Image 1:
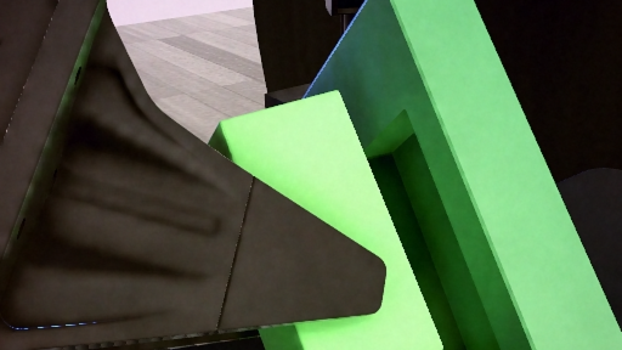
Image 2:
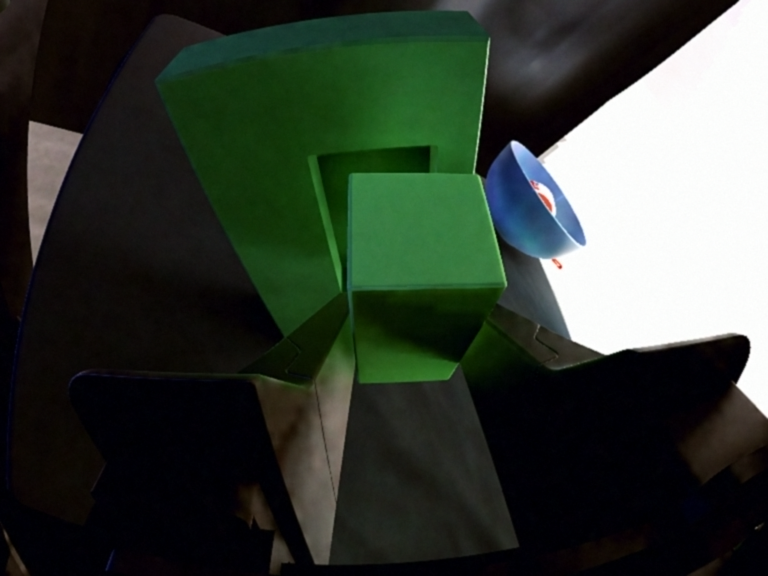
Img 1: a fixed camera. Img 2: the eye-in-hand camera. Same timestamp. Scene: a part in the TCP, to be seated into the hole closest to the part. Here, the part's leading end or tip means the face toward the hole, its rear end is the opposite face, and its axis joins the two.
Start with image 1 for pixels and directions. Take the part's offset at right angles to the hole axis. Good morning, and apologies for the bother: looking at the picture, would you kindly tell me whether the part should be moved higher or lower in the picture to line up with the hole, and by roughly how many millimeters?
Lower, by 10.1 mm
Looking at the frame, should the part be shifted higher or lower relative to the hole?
Lower
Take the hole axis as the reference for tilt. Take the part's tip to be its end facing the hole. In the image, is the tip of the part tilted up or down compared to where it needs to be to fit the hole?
up
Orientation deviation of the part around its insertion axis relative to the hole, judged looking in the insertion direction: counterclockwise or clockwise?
clockwise
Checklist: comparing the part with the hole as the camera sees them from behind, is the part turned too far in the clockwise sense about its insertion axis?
Yes
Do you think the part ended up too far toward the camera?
Yes
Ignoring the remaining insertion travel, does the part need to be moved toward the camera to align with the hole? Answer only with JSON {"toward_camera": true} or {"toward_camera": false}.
{"toward_camera": false}
